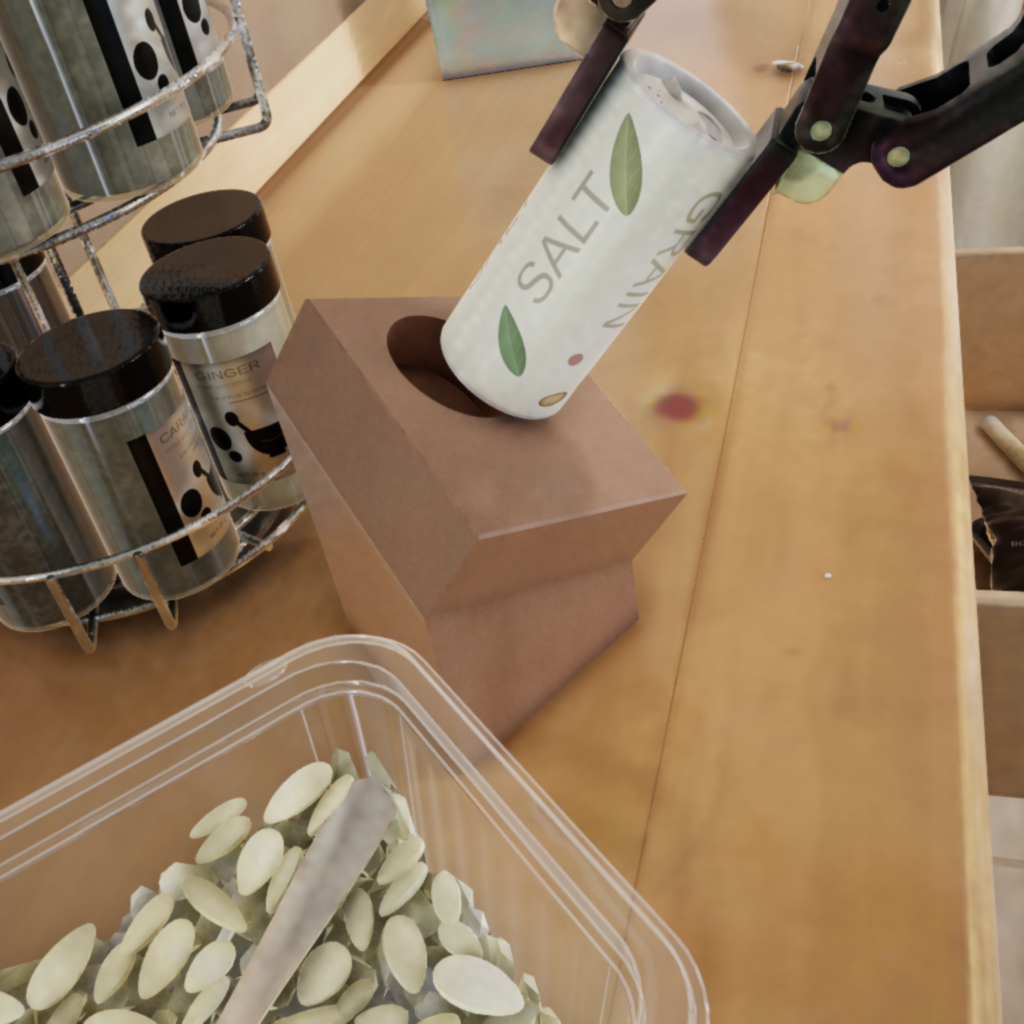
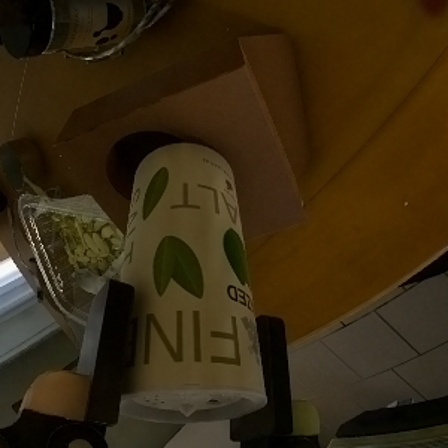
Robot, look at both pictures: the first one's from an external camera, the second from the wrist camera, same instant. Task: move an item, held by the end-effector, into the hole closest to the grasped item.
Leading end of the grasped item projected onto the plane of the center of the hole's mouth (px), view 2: (184, 175)
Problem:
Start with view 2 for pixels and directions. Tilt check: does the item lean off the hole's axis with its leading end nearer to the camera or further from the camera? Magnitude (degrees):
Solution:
Nearer, 1°
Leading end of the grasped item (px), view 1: (500, 370)
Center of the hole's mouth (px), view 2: (153, 172)
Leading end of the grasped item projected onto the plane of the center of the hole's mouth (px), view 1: (494, 378)
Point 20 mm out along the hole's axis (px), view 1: (486, 311)
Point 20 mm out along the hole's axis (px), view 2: (148, 205)
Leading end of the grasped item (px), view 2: (184, 180)
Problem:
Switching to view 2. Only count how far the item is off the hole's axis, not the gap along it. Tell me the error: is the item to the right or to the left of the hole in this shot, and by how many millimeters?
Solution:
To the right, 12.8 millimeters
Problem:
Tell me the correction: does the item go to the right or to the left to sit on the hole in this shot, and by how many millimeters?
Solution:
To the left, 12.8 millimeters
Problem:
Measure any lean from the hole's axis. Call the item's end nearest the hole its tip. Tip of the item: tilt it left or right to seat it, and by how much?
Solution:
Right by 3°
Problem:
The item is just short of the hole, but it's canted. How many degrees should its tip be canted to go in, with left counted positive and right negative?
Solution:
-3°
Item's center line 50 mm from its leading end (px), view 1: (597, 234)
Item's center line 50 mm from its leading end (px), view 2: (184, 283)
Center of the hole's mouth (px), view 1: (454, 365)
